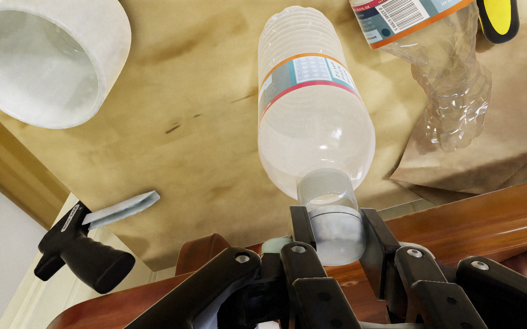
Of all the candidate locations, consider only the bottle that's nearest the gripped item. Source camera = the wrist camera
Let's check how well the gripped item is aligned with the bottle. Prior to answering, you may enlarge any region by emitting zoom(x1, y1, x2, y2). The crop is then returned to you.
zoom(290, 180, 410, 300)
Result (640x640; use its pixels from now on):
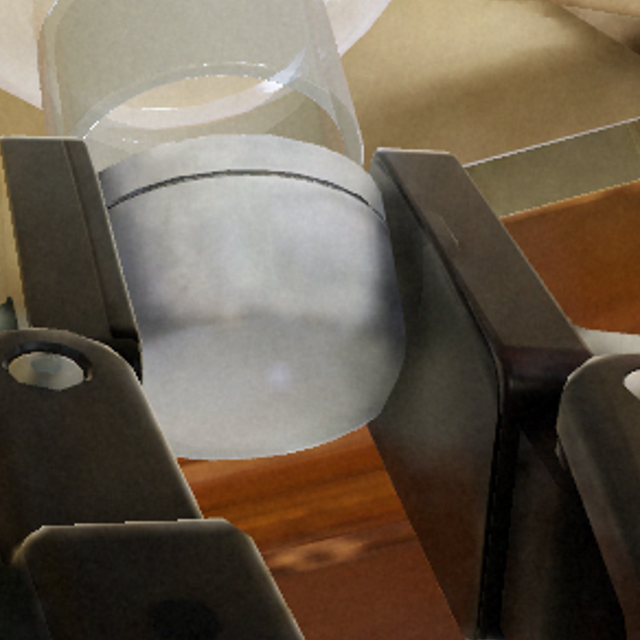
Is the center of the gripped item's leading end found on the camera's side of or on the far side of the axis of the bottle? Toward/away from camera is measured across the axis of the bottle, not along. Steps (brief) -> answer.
Leading end at [218, 222], bottle at [207, 176]
Gap along the axis ≈ 4.3 mm
Pushed straight on, it lands at [211, 183]
Its miss has a component of 7.9 px away from the camera
Scale that way ≈ 8.15 px/mm
Offset = 7.9 / 8.15 = 1.0 mm
Final answer: far side
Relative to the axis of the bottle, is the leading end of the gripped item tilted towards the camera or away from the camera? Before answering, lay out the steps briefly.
If it were straight, the gripped item would be seen about 49° from end-on
It's seen about 58° from end-on
Its back end leans 58 - 49 = 9° away from the camera, so its leading end points towards the camera
Final answer: towards
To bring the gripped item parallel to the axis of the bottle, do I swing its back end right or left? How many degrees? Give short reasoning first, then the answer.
Leading end at [218, 222]
10 mm back along its center line: [233, 331]
If it were straight, that would be at [237, 318]
The difference has a component of 5.9 px left
At about 12.84 px/mm, that's 5.9 / 12.84 = 0.5 mm
Its back end leans asin(0.5 / 10) = 3° that way, so its leading end points right
Final answer: right, 3 deg
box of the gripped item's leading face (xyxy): [57, 131, 382, 303]
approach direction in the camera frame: [-0.01, -0.64, 0.77]
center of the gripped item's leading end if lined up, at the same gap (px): [215, 215]
